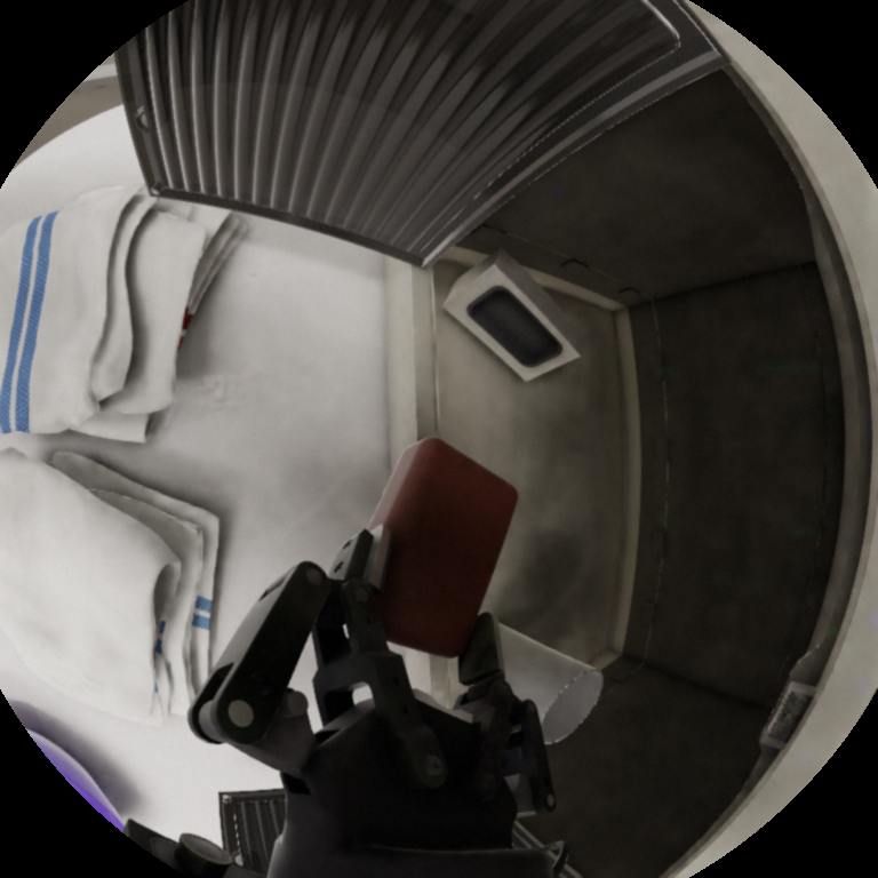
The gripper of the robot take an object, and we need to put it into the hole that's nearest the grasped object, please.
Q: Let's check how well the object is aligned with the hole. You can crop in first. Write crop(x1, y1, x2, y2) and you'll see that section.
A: crop(210, 210, 750, 750)
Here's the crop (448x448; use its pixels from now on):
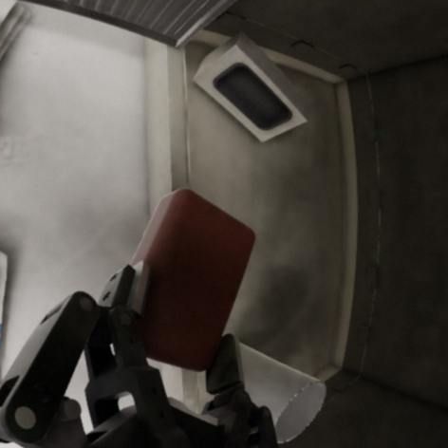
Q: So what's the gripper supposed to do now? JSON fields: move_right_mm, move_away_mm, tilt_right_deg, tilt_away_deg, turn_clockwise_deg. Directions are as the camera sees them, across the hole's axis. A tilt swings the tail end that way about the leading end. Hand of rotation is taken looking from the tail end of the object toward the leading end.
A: {"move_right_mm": 4.6, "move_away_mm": -5.9, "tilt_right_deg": 2, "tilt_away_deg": -5, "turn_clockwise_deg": 4}
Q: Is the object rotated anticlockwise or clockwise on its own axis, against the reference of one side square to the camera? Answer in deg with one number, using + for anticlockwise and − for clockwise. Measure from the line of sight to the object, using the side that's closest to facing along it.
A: -28
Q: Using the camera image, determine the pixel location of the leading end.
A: (211, 211)
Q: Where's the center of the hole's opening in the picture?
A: (253, 99)
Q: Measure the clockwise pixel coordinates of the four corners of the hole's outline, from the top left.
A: (212, 84), (241, 62), (293, 115), (262, 130)
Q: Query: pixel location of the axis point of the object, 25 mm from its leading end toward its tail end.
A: (198, 245)
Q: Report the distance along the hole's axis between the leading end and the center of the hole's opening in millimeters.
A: 114 mm
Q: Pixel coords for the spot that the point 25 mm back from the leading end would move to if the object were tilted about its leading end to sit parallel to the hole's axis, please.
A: (200, 245)
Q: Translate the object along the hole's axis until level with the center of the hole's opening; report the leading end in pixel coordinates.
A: (247, 102)
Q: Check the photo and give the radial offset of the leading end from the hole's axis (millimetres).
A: 8
